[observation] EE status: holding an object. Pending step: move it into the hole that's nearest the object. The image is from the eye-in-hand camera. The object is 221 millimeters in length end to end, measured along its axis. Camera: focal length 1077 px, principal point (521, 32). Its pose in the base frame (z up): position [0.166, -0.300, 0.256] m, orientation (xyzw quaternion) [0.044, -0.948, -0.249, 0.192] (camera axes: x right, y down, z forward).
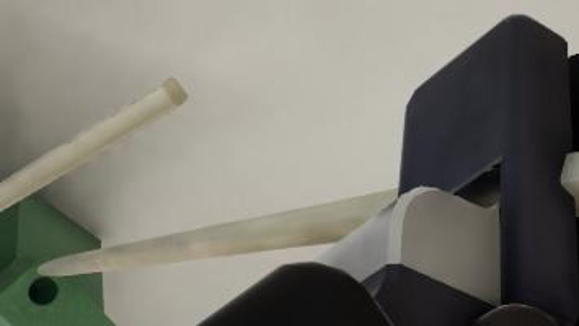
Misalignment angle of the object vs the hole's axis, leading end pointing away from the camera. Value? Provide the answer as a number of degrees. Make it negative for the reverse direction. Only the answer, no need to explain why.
+1
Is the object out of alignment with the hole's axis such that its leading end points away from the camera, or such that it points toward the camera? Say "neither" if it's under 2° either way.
neither
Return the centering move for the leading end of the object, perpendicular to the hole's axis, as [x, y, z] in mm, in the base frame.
[-0.4, 4.0, 3.4]
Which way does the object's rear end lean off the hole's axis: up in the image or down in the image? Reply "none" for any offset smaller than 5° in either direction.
none
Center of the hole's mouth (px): (43, 291)
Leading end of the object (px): (41, 269)
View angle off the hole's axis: 15°
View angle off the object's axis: 14°
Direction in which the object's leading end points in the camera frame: [-0.60, 0.21, 0.77]
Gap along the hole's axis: 0 mm
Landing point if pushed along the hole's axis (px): (41, 269)
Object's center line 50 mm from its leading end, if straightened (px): (108, 258)
